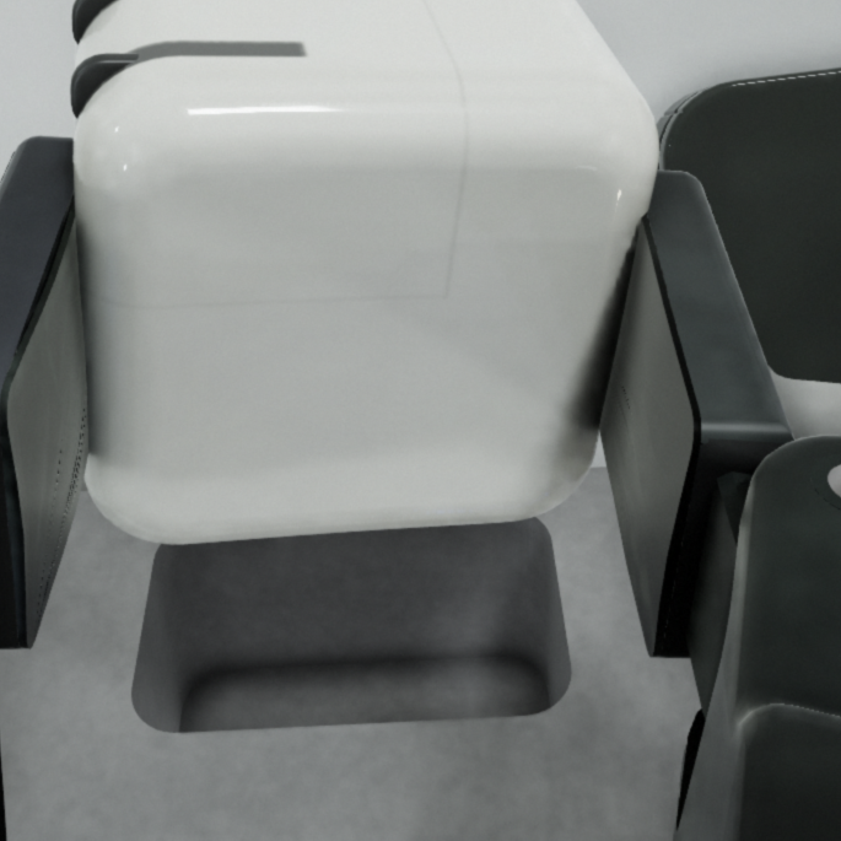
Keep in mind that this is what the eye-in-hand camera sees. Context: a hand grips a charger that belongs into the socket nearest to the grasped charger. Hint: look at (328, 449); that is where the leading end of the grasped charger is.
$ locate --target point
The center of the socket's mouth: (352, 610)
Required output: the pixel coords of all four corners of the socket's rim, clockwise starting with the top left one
(160, 522), (546, 504), (578, 713), (123, 735)
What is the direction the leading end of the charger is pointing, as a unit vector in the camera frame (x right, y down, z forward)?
[-0.10, 0.85, 0.52]
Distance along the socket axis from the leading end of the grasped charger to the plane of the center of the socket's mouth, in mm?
32 mm
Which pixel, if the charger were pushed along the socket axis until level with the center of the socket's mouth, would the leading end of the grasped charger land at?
(348, 675)
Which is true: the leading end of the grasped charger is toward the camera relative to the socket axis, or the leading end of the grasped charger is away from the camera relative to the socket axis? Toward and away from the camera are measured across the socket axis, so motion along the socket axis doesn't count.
Toward
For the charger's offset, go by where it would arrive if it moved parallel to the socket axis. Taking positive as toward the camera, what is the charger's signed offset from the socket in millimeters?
+9 mm
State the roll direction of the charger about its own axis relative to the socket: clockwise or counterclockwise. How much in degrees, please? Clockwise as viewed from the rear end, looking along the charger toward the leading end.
Counterclockwise, 9.3 deg
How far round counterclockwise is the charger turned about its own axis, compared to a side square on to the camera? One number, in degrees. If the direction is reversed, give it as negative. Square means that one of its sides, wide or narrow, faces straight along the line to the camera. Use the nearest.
11.5
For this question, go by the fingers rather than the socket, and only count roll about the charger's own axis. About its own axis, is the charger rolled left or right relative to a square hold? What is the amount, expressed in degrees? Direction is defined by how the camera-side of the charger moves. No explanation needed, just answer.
Right, 10.0 deg
